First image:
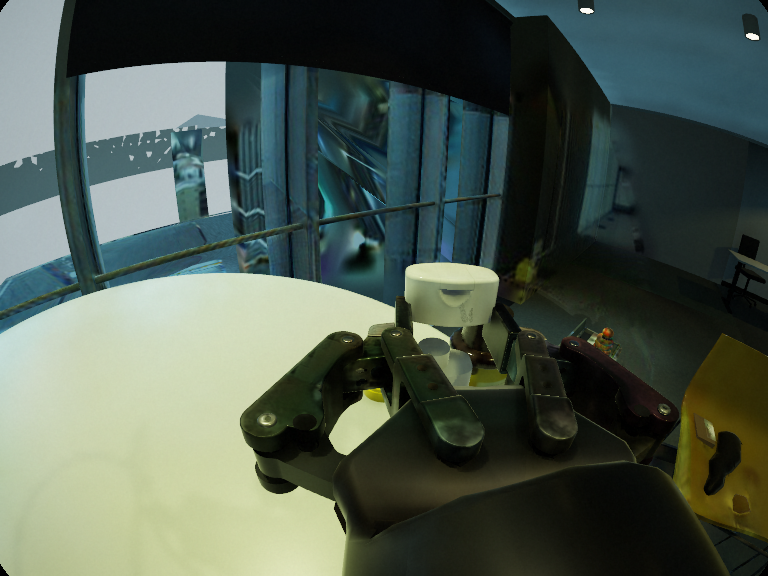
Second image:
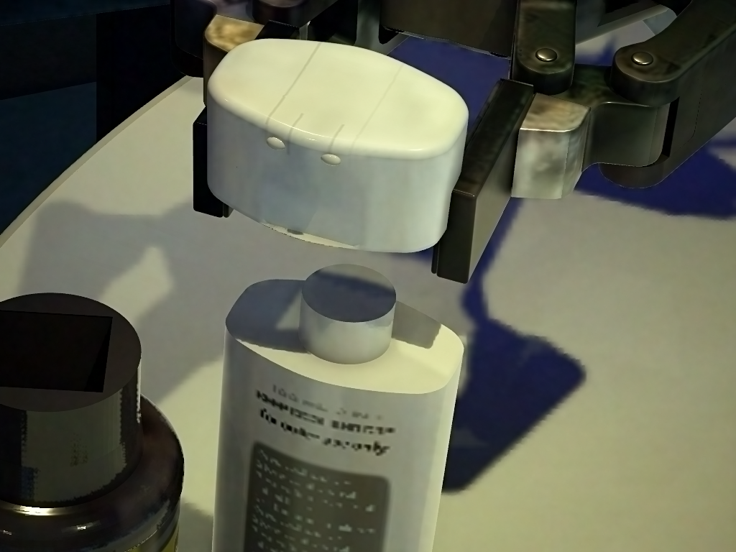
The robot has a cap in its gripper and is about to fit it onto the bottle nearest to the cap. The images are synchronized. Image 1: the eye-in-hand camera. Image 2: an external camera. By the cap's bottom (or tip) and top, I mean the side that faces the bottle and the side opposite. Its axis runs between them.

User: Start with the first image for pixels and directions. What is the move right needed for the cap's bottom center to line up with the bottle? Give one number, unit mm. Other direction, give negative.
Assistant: -6
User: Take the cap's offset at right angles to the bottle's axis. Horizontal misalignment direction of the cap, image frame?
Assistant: right
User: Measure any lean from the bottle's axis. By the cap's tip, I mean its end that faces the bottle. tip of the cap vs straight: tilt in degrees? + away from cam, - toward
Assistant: -4°
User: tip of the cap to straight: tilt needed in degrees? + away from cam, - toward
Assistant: +4°
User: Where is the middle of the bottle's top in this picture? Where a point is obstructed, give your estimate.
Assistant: x=434, y=346
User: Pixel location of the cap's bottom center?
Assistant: x=448, y=313
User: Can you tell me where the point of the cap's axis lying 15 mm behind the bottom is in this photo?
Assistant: x=451, y=286
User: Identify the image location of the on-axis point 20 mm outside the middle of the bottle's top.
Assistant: x=437, y=314
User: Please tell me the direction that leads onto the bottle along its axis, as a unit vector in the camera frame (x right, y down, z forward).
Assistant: [-0.01, 0.91, 0.41]
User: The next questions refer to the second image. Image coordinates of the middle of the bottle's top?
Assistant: x=349, y=292
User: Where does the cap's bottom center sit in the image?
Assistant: x=331, y=192
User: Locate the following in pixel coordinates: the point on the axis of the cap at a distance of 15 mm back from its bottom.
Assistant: x=335, y=128
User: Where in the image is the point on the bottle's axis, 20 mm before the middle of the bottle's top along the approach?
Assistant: x=357, y=208
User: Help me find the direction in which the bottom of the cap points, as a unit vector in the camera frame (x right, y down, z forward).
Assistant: [-0.06, 0.75, 0.66]
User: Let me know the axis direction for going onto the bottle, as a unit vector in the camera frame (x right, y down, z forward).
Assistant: [-0.09, 0.78, 0.62]
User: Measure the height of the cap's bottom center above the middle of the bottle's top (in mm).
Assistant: 21
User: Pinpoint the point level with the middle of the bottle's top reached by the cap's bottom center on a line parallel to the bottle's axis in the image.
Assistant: x=323, y=281
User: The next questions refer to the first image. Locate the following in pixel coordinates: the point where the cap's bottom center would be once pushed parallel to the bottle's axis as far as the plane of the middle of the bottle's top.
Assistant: x=444, y=347
